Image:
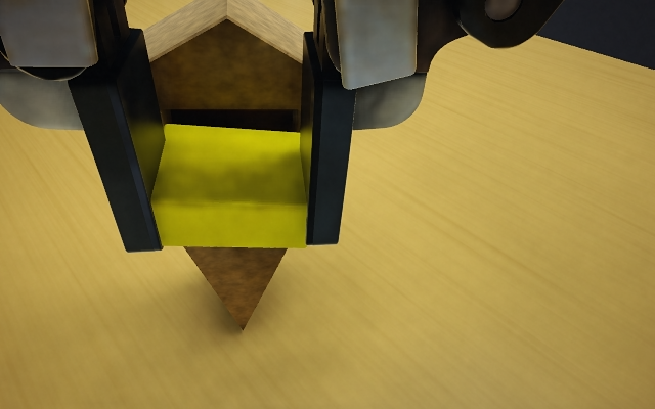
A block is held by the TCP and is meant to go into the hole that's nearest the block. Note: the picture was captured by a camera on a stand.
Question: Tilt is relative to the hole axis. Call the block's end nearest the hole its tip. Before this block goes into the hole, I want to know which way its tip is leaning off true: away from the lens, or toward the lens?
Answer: Toward the lens
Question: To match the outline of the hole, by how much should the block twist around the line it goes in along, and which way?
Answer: Anticlockwise, 4°.
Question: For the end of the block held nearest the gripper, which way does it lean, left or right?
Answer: left
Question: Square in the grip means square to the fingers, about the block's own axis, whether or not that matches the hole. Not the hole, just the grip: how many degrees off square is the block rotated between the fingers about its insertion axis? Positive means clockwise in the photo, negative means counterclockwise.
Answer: 6°
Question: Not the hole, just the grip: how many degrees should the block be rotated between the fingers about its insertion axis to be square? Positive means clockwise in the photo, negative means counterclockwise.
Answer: -6°
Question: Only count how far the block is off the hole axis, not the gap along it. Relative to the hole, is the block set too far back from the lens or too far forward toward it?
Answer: Too far back from the lens, 1 mm.
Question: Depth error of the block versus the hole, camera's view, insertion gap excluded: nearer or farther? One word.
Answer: farther
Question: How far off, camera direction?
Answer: 1 mm too far from the camera.
